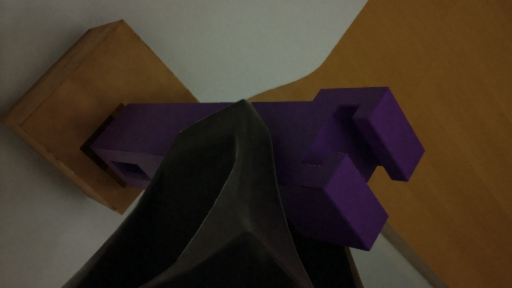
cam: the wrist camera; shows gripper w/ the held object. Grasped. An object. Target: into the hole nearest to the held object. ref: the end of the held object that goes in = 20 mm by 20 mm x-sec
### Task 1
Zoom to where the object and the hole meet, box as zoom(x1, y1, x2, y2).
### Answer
zoom(40, 70, 200, 230)
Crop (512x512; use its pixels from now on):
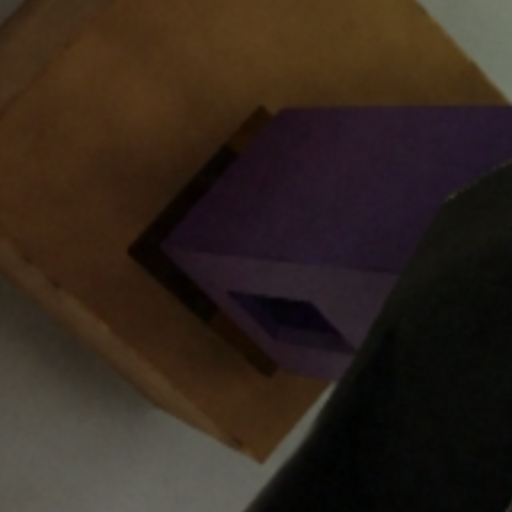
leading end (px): [275, 239]
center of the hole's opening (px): [264, 243]
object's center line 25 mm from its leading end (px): [404, 251]
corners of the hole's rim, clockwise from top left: [260, 103], [394, 235], [268, 380], [124, 251]
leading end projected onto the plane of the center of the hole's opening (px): [268, 237]
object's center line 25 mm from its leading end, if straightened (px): [366, 261]

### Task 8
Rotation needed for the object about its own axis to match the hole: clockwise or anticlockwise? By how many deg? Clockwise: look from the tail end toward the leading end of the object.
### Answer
anticlockwise, 1.5°

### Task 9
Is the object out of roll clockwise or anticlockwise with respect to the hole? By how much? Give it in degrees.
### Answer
clockwise, 1.5°

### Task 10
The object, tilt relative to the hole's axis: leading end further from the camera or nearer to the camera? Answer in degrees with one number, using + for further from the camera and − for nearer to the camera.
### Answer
-8.4

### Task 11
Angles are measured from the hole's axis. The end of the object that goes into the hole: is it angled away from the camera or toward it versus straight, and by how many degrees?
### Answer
Toward the camera, 8.4°

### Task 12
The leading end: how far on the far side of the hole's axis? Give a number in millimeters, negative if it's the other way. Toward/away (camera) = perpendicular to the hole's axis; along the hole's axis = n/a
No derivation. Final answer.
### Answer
+0.2
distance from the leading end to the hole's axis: 0.7 mm
